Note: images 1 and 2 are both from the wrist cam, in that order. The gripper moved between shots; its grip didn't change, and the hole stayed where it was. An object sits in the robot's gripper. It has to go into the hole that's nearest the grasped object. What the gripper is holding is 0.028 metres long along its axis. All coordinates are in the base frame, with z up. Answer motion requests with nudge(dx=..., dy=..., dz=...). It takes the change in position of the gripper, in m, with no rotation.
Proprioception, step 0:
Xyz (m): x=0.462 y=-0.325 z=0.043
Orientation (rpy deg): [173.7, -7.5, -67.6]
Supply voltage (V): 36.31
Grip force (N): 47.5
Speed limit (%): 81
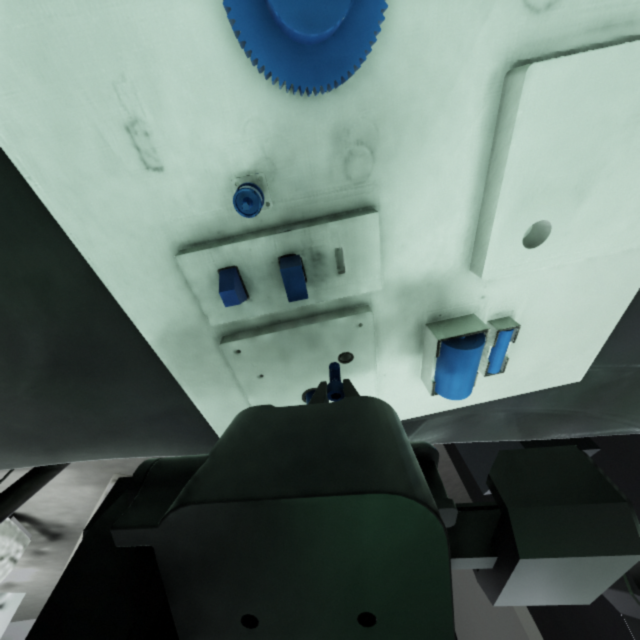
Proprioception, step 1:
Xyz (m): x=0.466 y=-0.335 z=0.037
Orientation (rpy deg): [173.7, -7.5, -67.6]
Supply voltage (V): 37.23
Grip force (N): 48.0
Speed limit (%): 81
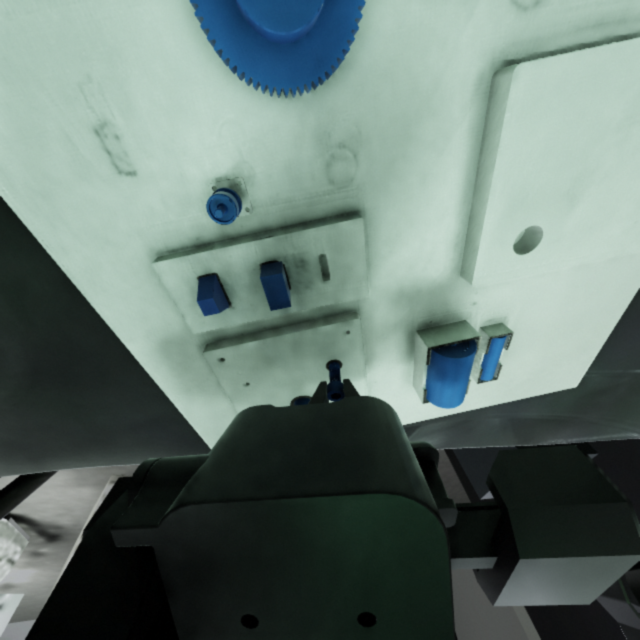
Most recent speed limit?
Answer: 81%

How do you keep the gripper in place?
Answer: nudge(dx=0.000, dy=0.000, dz=0.000)

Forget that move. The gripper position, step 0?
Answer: x=0.462 y=-0.325 z=0.043

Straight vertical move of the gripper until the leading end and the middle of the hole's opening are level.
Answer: nudge(dx=0.000, dy=0.000, dz=-0.005)
